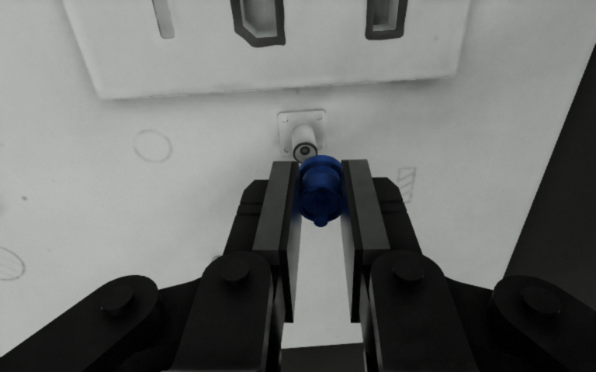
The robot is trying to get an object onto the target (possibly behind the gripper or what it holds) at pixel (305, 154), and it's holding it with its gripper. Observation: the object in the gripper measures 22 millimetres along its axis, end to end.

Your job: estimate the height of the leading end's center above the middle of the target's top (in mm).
13
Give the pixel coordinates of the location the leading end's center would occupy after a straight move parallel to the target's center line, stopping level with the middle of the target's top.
(317, 153)
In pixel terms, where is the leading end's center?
(321, 174)
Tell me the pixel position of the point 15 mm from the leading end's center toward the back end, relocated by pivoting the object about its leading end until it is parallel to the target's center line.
(326, 203)
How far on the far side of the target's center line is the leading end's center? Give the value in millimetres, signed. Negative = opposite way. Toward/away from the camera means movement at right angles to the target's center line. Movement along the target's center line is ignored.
1
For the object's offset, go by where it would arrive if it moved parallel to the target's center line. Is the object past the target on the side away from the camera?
Yes
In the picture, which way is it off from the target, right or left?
right
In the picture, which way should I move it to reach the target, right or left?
left
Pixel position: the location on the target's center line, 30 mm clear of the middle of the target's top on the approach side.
(313, 208)
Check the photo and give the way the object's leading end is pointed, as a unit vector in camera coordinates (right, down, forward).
[0.05, -0.59, 0.81]
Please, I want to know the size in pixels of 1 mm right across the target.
3.0
